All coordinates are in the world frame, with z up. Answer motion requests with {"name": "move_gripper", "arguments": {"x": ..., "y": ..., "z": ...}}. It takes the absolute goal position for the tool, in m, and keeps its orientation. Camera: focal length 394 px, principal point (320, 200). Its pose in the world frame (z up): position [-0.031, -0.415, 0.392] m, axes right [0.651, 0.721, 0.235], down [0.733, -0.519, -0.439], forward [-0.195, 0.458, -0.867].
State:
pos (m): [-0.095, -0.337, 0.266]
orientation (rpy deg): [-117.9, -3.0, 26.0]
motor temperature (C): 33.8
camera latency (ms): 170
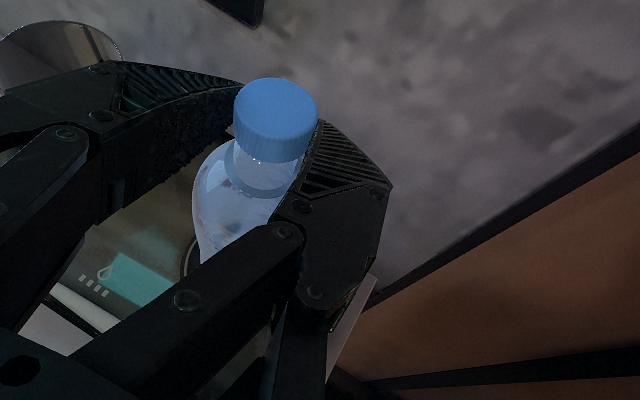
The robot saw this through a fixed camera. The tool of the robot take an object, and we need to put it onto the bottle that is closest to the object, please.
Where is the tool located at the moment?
[-0.095, -0.337, 0.266]

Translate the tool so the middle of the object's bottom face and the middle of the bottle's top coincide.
{"name": "move_gripper", "arguments": {"x": -0.092, "y": -0.341, "z": 0.261}}

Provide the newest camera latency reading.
170 ms
